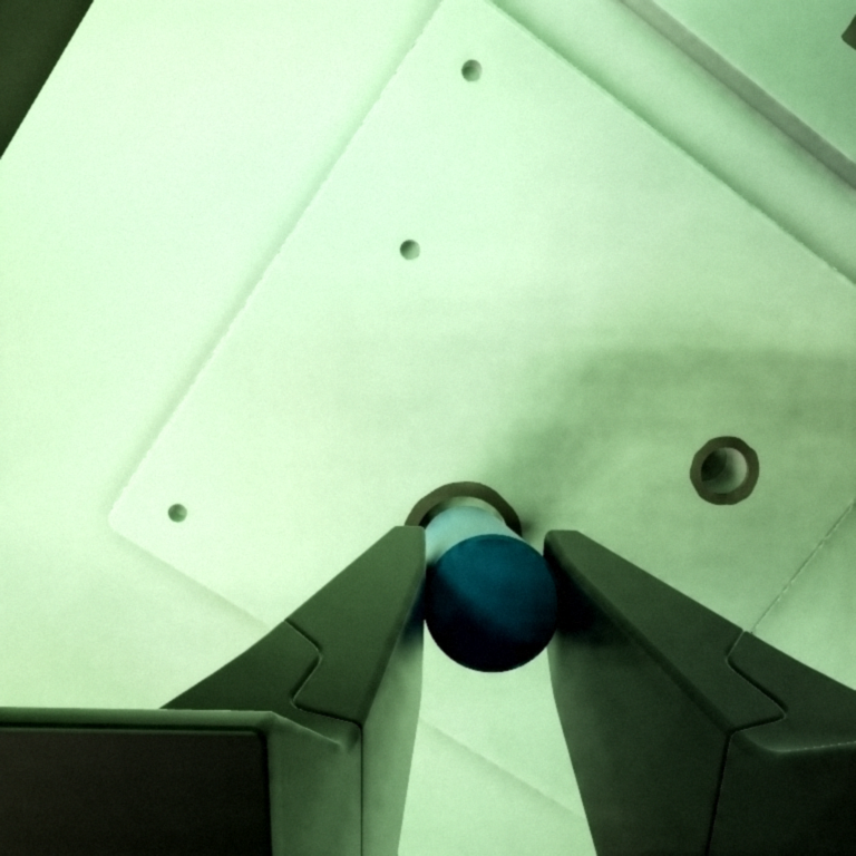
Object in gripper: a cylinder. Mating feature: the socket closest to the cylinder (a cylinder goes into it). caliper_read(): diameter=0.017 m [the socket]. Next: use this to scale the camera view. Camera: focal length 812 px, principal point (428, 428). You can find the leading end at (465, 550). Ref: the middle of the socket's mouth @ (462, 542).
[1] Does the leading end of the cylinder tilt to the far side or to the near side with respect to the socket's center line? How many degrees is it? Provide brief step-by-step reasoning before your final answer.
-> Leading end at (465, 550)
30 mm back along its center line: (479, 576)
If it were straight, that would be at (484, 622)
The difference has a component of 44.1 px to the near side
At about 6.74 px/mm, that's 44.1 / 6.74 = 6.5 mm
Its tail end leans asin(6.5 / 30) = 13° that way, so its leading end points to the far side
=> far side, 13 deg
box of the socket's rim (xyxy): [414, 496, 509, 586]
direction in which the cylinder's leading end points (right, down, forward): [-0.02, 0.03, 1.00]
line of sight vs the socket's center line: 19 deg
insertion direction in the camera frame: [-0.05, -0.19, 0.98]
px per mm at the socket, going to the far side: 5.3
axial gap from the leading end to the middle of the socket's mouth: 4.2 mm
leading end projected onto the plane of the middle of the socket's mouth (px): (463, 543)
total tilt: 13 deg
